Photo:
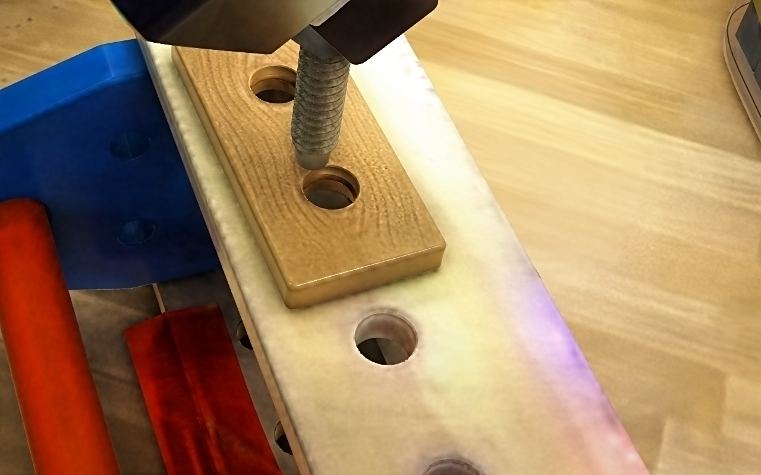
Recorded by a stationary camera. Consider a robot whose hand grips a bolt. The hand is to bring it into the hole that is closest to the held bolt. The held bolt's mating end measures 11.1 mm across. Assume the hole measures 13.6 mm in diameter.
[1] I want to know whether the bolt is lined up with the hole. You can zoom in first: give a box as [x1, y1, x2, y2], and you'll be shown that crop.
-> [170, 40, 380, 250]
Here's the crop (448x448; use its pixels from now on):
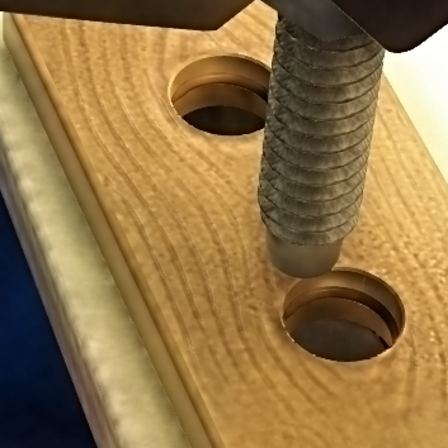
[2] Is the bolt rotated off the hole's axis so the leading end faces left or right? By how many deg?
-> 1.1° left
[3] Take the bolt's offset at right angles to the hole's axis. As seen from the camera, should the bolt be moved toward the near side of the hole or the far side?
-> near
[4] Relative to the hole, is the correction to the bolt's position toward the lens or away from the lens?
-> Toward the lens
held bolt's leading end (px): (302, 253)
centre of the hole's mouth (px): (342, 313)
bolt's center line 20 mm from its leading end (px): (319, 127)
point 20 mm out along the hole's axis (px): (358, 191)
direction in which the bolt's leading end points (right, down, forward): [-0.13, 0.61, 0.78]
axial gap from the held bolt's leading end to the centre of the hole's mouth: 5.4 mm
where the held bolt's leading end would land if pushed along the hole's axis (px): (298, 284)
